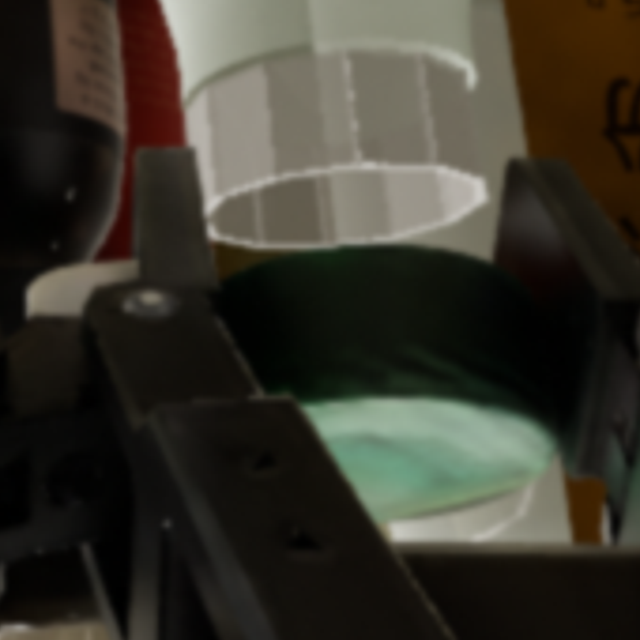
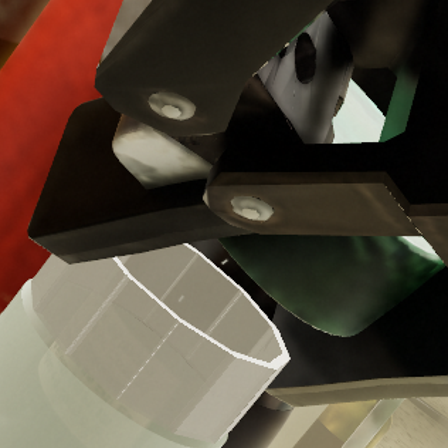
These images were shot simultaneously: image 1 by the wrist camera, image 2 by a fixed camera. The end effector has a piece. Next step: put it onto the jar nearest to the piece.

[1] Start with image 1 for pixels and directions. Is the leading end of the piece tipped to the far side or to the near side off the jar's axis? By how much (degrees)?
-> 14 deg to the far side
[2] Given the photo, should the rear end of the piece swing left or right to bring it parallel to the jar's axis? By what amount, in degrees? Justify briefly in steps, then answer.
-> Leading end at (356, 325)
10 mm back along its center line: (364, 406)
If it were straight, that would be at (367, 412)
The difference has a component of 1.7 px left
At about 8.85 px/mm, that's 1.7 / 8.85 = 0.2 mm
Its rear end leans asin(0.2 / 10) = 1° that way, so its leading end points right
So: 1 deg right
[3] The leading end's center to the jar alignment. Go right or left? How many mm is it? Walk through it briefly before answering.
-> Leading end at (356, 325), jar at (340, 209)
Gap along the axis ≈ 15.1 mm
Pushed straight on, it lands at (342, 202)
Its miss has a component of 2.2 px right
Scale that way ≈ 8.25 px/mm
Offset = 2.2 / 8.25 = 0.3 mm
So: 0.3 mm left
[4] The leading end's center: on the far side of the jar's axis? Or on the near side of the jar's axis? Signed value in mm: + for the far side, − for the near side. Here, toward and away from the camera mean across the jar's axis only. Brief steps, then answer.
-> Image 1: leading end at (356, 325), jar at (340, 209)
Image 2: leading end at (264, 214), jar at (190, 283)
Let g be the gap along the axis, d the offset away from image 1's camera, and s the offset to the right in image 1
s ≈ 0.3 mm
In image 1 it looks 13.7 mm out along the axis: 0.96 g + 0.27 d = 13.7
In image 2 it looks 2.1 mm across the axis (right is positive): -0.71 d - 0.7 s = 2.1
Solving: g = 15.2 mm, d = -3.3 mm
So: -3.3
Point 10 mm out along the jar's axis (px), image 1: (350, 289)
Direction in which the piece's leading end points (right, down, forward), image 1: [-0.01, -0.83, 0.56]
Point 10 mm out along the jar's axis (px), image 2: (232, 230)
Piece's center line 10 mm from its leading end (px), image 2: (318, 170)
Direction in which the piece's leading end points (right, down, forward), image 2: [-0.71, 0.59, 0.38]
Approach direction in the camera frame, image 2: [-0.61, 0.76, 0.23]
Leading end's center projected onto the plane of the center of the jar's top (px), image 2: (198, 296)
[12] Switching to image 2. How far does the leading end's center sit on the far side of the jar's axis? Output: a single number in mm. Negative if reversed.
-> -2.4
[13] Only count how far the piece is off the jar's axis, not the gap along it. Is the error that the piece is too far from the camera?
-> No
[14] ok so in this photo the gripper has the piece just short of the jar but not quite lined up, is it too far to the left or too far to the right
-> too far to the right
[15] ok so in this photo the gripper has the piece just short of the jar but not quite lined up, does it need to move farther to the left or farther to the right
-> farther to the left
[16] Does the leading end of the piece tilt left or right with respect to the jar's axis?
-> Left
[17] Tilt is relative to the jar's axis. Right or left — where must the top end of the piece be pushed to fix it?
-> It must be pushed to the left.
